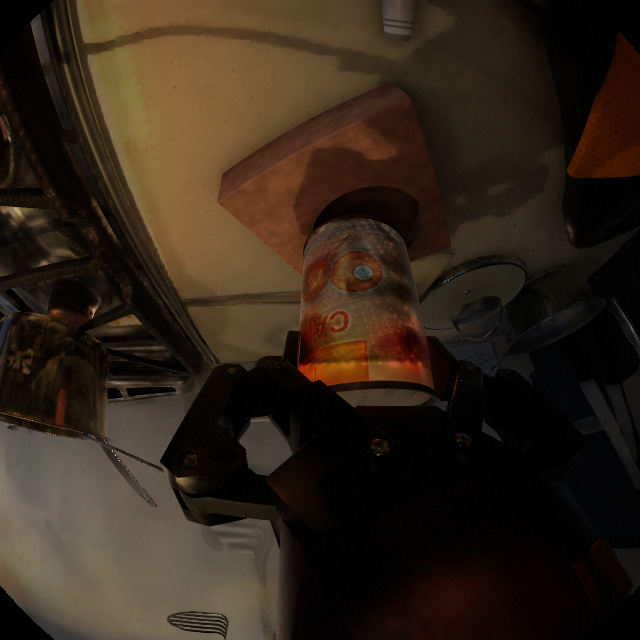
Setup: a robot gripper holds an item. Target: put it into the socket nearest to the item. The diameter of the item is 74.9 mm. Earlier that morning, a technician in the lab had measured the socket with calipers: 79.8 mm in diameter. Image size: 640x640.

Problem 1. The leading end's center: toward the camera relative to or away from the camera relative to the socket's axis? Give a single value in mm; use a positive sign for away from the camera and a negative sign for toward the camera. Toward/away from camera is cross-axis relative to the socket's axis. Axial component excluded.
11.1

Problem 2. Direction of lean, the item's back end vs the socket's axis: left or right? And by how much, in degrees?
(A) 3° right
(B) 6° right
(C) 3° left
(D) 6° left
D

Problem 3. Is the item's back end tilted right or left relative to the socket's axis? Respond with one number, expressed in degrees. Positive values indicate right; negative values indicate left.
-6

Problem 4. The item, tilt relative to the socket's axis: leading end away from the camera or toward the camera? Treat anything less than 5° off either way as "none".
away

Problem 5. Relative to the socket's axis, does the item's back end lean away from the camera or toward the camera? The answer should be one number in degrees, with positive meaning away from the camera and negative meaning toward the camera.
-6

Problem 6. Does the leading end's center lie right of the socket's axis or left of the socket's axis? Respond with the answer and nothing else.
left

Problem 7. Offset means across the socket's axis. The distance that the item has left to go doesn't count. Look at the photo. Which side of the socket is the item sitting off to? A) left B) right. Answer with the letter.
A
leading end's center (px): (355, 254)
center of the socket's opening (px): (369, 231)
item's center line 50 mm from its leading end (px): (360, 313)
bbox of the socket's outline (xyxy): [312, 185, 423, 266]
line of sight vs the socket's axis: 48°
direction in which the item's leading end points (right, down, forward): [0.01, -0.85, 0.52]
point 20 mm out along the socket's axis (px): (376, 252)
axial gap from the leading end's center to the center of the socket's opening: 8.1 mm
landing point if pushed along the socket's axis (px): (353, 246)
